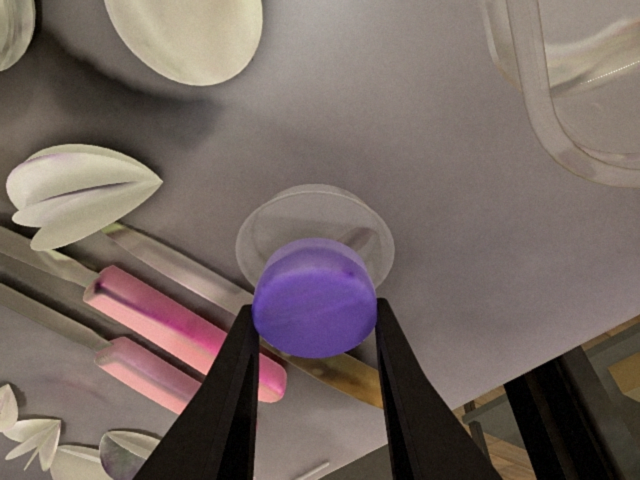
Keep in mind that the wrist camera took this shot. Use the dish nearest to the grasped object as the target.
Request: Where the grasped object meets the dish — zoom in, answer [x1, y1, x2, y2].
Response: [170, 140, 440, 410]
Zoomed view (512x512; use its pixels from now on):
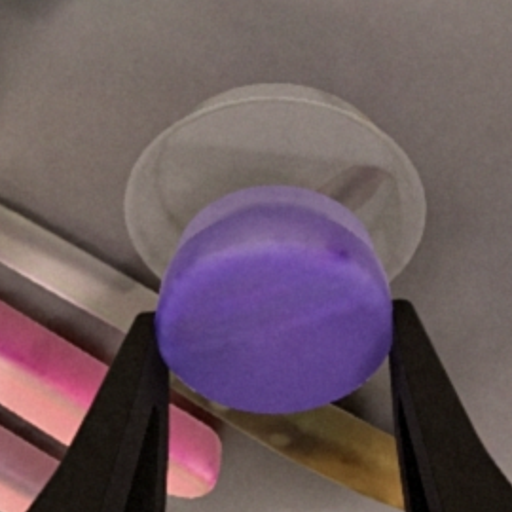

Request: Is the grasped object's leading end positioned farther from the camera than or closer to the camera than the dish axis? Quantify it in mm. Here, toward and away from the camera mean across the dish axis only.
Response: closer, 0.3 mm

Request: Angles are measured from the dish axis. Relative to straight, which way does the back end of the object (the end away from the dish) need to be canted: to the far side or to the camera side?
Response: Far side

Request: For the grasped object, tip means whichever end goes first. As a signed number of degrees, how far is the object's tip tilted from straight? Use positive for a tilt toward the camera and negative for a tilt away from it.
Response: -7.4°
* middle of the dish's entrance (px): (275,221)
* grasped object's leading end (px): (275,268)
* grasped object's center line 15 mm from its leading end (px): (274,323)
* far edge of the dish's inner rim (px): (272,314)
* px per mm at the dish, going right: 5.0
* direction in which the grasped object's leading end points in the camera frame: [0.00, -0.55, 0.84]
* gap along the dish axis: 13.2 mm
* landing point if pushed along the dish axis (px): (276,220)
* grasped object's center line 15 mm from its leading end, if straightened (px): (273,331)
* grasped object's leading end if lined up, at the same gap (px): (273,268)
